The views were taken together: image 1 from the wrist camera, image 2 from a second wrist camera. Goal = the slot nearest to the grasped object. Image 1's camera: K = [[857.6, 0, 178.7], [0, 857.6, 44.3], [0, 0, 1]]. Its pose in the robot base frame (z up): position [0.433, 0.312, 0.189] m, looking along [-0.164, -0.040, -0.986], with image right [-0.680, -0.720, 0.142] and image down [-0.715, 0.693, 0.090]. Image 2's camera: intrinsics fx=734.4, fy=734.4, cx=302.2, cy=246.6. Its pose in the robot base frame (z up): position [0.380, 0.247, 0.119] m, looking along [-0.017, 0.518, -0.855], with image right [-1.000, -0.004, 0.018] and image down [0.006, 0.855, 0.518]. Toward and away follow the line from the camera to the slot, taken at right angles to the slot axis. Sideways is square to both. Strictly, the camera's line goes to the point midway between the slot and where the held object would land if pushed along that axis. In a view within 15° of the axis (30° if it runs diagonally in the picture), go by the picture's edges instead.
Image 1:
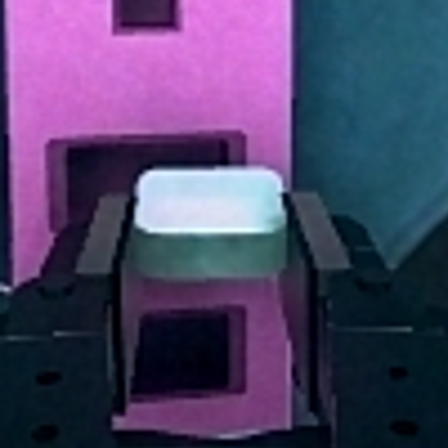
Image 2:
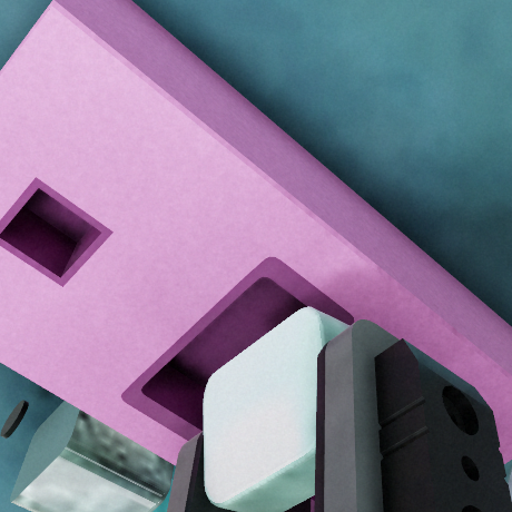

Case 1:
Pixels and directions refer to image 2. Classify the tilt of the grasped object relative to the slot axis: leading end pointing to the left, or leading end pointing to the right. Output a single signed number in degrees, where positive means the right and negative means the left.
-5

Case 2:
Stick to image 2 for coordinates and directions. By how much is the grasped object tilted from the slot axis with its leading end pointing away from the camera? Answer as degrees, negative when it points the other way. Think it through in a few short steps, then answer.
Leading end at (278, 353)
20 mm back along its center line: (286, 476)
If it were straight, that would be at (276, 451)
The difference has a component of 29.8 px further from the camera
At about 5.26 px/mm, that's 29.8 / 5.26 = 5.7 mm
Its tail end leans asin(5.7 / 20) = 17° that way, so its leading end points nearer to the camera
Final answer: -17

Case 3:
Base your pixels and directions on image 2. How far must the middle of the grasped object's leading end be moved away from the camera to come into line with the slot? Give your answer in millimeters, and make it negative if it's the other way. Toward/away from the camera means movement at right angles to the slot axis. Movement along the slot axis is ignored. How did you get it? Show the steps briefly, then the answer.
Image 2: leading end at (278, 353), slot at (233, 359)
Image 1: leading end at (209, 191), slot at (149, 181)
Let g be the gap along the axis, d the offset away from image 2's camera, and s the offset to the right in image 2
s ≈ 7.1 mm
In image 2 it looks -1.5 mm out along the axis: 0.64 g + 0.76 d - 0.03 s = -1.5
In image 1 it looks 9.8 mm across the axis (right is positive): -0.96 d + 0.28 s = 9.8
Solving: g = 7.7 mm, d = -8.1 mm
Final answer: 8.1

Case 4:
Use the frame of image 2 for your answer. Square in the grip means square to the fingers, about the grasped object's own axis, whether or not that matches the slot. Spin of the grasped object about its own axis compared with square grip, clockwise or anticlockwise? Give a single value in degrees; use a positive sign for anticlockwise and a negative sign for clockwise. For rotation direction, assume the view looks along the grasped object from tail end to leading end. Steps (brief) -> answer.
Across its leading end, its midline runs from (253, 343) to (301, 363)
Square in the fingers, that would run from (253, 343) to (301, 363)
So it's rolled about 0°
Final answer: 0

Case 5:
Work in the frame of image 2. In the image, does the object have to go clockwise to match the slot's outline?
Yes.

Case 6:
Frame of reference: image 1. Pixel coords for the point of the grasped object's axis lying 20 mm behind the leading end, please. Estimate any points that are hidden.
(209, 249)

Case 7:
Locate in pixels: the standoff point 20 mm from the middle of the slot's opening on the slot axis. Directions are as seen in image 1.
(161, 209)

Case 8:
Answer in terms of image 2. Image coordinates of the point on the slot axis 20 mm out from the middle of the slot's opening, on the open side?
(225, 449)

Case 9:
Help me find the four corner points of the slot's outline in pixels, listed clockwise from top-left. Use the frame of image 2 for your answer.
(137, 390), (263, 273), (335, 327), (208, 434)

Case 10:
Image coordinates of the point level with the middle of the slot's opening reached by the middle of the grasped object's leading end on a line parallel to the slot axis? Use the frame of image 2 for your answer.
(278, 323)

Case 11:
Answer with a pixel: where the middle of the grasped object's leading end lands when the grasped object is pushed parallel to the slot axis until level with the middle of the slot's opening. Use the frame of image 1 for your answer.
(202, 181)
